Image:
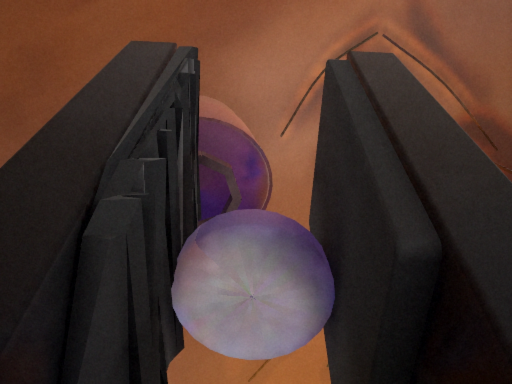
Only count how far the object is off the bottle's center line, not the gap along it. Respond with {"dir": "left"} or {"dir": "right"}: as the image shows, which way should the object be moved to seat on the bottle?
{"dir": "left"}
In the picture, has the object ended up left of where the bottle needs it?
No
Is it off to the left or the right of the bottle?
right
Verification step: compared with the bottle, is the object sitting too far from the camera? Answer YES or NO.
YES
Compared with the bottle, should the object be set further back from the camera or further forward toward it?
Further forward
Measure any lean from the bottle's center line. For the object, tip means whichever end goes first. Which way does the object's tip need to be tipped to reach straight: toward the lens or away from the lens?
Toward the lens, by 3°.
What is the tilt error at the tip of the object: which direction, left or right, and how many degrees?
Right, 6°
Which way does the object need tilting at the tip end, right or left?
Left
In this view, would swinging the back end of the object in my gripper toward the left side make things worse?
Yes
